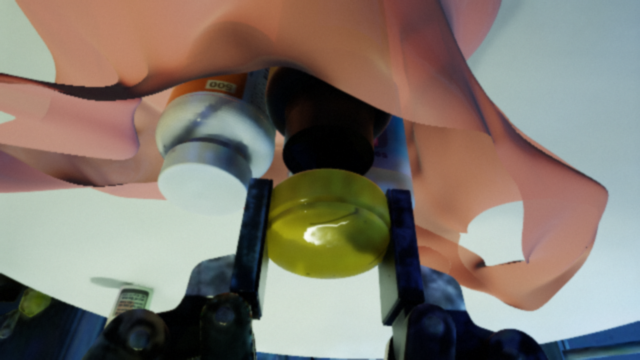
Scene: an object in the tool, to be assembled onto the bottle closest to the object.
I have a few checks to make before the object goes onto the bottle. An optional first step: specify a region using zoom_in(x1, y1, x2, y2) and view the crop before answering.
zoom_in(180, 60, 420, 300)
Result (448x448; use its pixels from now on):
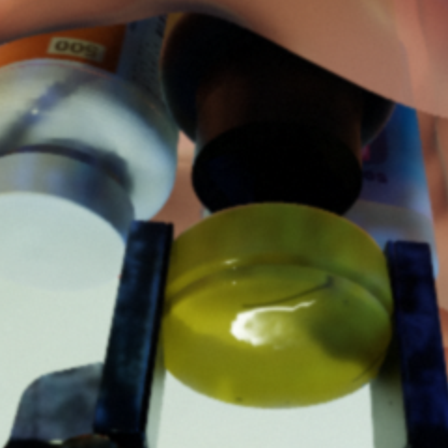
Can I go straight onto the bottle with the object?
No. Tilt the object's tail end 4.8 degrees to the far side, pivoting on its leading end. Shift the object 6.8 mm to the near side. Then slide it straight on.
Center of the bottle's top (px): [276, 182]
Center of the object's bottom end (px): [274, 281]
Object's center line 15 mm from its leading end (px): [273, 354]
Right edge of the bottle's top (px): [363, 185]
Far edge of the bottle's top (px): [274, 234]
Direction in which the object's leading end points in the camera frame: [0.02, -0.73, 0.68]
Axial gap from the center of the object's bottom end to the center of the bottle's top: 17.3 mm
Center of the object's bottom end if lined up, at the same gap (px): [274, 259]
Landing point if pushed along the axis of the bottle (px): [276, 206]
